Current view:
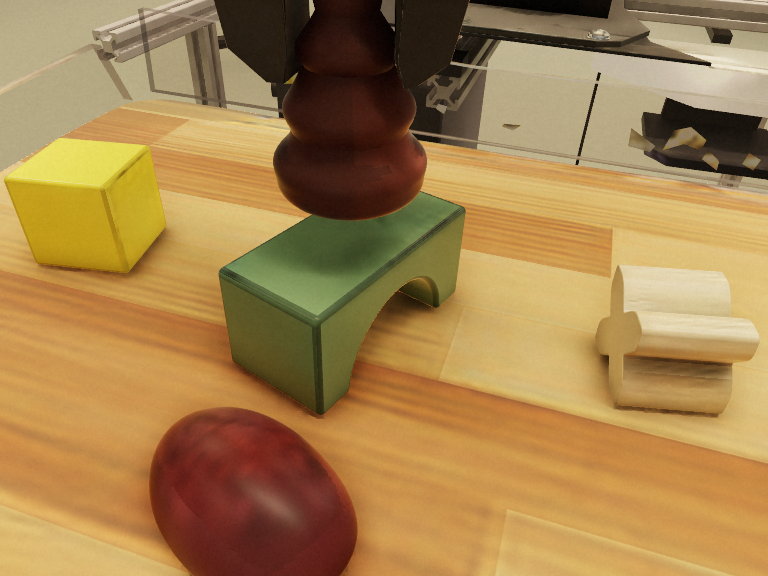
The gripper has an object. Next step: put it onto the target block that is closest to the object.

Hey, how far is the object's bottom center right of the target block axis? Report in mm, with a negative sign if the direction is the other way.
-0.4
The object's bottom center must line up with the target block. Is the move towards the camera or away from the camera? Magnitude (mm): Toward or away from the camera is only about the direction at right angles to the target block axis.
away, 2.2 mm
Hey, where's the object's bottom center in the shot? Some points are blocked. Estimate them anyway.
(351, 191)
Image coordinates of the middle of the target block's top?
(353, 234)
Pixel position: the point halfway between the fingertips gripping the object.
(349, 71)
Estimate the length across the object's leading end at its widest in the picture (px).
133 px
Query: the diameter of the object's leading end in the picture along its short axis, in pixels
64 px
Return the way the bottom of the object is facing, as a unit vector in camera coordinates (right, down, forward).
[-0.02, 0.79, 0.61]
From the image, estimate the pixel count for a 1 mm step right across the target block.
4.1
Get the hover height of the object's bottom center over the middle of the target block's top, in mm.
12.9 mm
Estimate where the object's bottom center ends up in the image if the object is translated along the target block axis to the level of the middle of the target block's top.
(351, 239)
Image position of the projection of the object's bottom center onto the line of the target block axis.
(352, 186)
